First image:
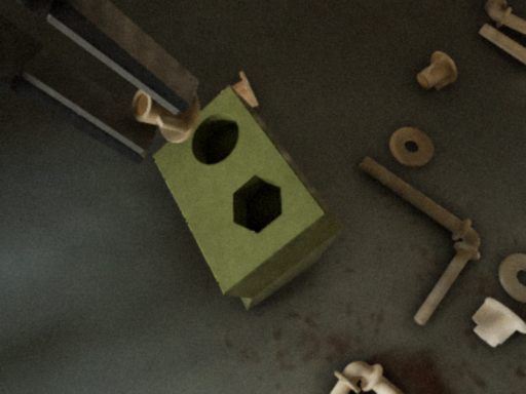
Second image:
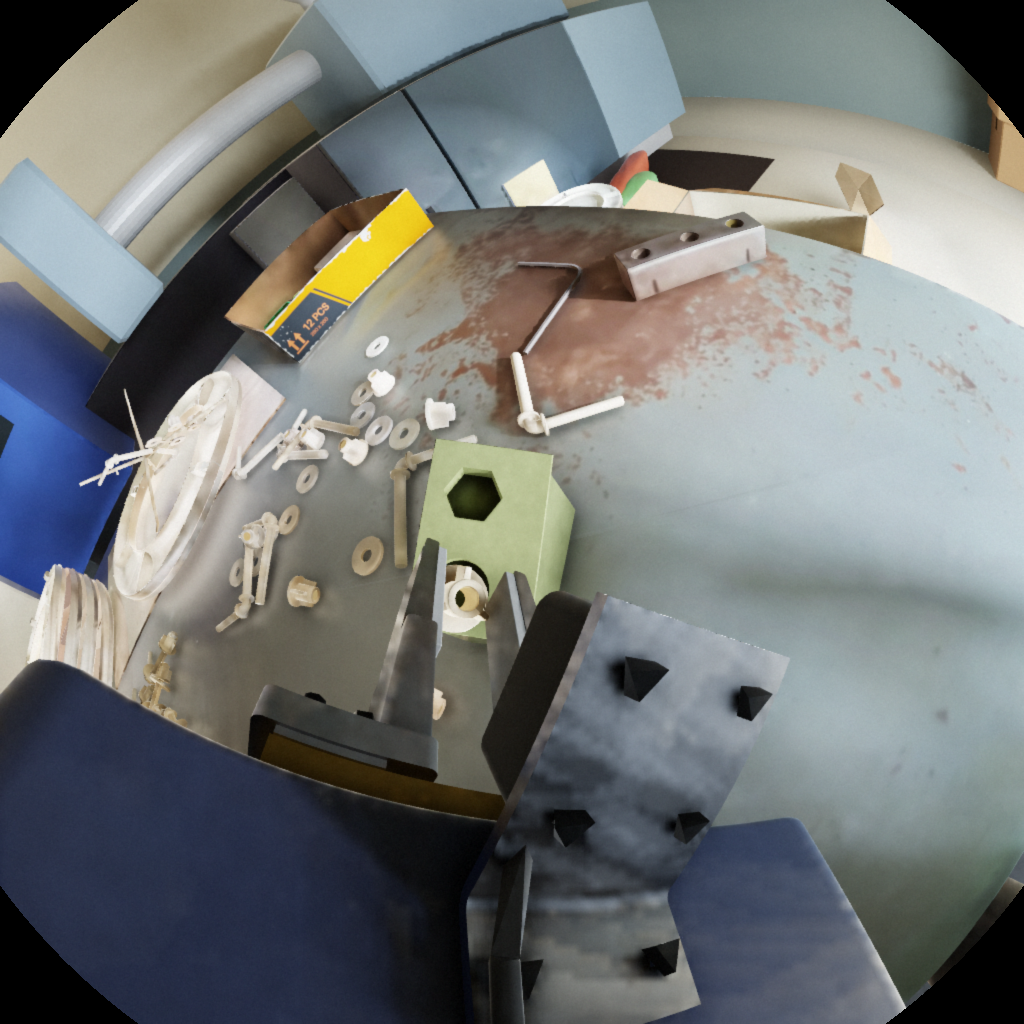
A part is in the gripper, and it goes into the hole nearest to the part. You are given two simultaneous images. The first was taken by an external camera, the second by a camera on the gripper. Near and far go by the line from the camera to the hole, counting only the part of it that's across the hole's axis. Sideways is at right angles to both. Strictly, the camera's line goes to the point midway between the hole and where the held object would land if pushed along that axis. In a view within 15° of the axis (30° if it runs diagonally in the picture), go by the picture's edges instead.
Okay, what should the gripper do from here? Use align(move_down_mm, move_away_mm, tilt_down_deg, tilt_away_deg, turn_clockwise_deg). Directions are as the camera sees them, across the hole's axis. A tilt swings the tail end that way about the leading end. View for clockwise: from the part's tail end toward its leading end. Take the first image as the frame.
align(0.1, -3.6, -18, -2, 0)
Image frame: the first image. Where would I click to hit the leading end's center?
(180, 113)
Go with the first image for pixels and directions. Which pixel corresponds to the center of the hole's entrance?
(214, 138)
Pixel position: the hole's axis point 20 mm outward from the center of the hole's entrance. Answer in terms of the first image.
(187, 118)
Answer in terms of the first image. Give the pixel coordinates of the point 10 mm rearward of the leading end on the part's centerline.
(160, 108)
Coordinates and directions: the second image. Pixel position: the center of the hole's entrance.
(458, 589)
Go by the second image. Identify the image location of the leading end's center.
(454, 598)
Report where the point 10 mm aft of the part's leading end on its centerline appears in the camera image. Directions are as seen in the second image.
(460, 598)
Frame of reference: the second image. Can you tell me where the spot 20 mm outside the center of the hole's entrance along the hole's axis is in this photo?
(453, 588)
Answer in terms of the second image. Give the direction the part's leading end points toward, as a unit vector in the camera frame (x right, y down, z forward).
[-0.34, 0.19, 0.92]
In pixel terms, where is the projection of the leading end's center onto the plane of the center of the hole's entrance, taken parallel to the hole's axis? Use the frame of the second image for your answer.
(459, 598)
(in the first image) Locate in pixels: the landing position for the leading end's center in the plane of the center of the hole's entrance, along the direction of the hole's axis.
(209, 134)
